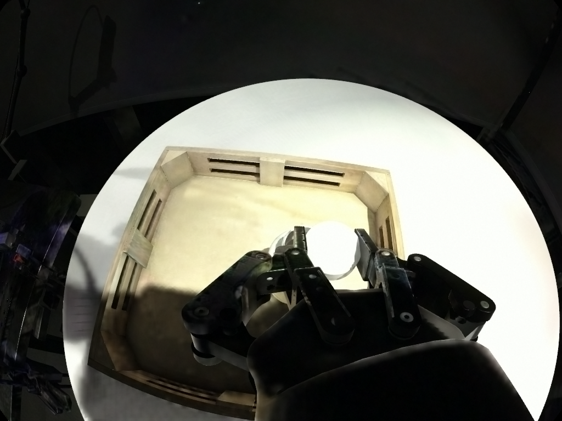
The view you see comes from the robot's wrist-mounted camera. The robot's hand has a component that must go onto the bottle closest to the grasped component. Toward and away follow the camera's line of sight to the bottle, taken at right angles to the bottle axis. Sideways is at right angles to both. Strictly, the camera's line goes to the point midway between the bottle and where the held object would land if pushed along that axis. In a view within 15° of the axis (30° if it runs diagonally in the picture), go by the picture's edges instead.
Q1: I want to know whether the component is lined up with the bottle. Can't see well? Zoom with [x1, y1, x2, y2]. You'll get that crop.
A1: [260, 210, 400, 350]
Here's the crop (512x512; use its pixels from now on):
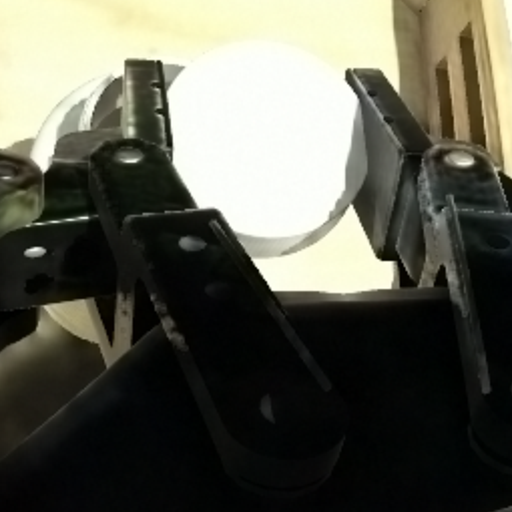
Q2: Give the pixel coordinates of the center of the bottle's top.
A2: (169, 131)
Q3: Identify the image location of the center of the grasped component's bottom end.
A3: (255, 158)
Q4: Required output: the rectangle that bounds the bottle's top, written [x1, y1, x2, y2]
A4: [82, 54, 254, 215]
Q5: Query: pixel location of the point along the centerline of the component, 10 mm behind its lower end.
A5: (265, 136)
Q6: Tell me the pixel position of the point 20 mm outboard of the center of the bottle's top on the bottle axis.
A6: (185, 86)
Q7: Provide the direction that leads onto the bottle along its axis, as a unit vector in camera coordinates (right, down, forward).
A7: [-0.05, 0.53, 0.84]
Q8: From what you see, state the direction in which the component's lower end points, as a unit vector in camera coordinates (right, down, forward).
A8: [0.00, 0.57, 0.82]
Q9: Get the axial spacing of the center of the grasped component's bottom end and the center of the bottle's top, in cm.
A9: 0.68
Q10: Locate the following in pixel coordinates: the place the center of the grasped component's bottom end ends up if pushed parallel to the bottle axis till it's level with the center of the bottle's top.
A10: (247, 171)
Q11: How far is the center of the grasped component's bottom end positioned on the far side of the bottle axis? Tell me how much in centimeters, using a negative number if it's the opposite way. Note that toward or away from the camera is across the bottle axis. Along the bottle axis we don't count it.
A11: -0.06
